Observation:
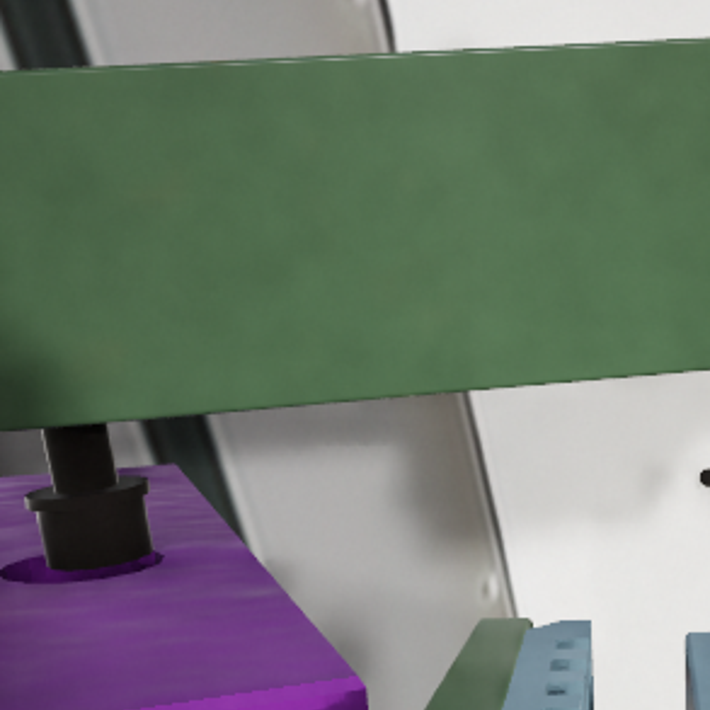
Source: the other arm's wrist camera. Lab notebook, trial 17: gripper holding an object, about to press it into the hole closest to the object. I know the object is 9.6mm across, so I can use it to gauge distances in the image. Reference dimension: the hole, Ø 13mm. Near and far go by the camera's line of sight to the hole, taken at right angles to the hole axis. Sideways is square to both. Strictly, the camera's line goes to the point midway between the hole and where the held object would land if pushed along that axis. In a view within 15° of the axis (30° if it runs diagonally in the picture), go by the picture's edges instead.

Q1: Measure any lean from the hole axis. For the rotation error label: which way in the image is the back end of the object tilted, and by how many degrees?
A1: Left, 4°
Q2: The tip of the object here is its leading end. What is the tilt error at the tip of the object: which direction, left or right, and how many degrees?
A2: Right, 4°
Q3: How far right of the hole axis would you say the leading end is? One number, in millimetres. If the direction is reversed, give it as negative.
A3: 1.5
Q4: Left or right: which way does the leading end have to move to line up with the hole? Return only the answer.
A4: Left
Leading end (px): [101, 557]
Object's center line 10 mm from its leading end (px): [77, 439]
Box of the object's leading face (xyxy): [48, 545, 153, 571]
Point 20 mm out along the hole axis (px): [50, 319]
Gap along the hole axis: 0.5 mm
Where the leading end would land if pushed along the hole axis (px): [102, 563]
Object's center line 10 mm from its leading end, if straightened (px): [86, 438]
